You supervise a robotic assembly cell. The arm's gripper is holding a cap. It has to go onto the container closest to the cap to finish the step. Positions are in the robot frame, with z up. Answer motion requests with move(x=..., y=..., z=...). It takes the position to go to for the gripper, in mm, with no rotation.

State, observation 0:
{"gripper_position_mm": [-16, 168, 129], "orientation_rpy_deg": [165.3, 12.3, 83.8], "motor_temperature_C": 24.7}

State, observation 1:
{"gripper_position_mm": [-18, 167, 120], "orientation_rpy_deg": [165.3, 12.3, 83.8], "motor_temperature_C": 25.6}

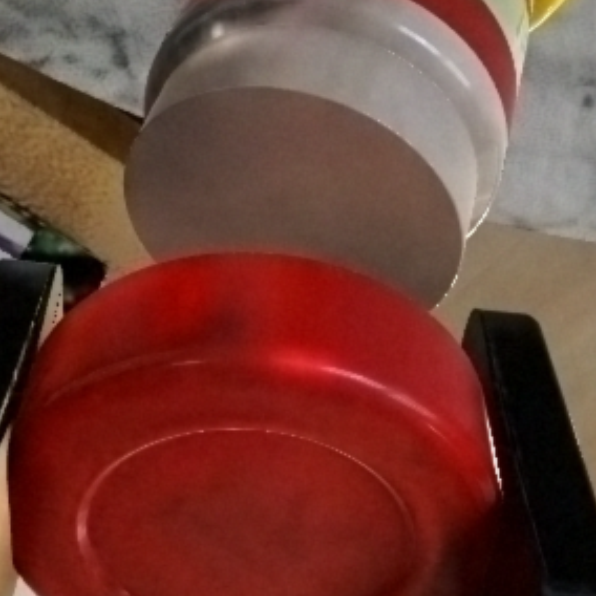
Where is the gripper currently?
[-18, 167, 120]

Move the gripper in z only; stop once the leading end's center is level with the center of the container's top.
move(x=-18, y=167, z=93)

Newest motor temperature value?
25.6 C

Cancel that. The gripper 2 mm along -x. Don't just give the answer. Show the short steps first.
Now at [-18, 167, 120]
Move by [-2, 0, 0]
x: -18 - 2 = -20
y: 167 + 0 = 167
z: 120 + 0 = 120
So: move(x=-20, y=167, z=120)
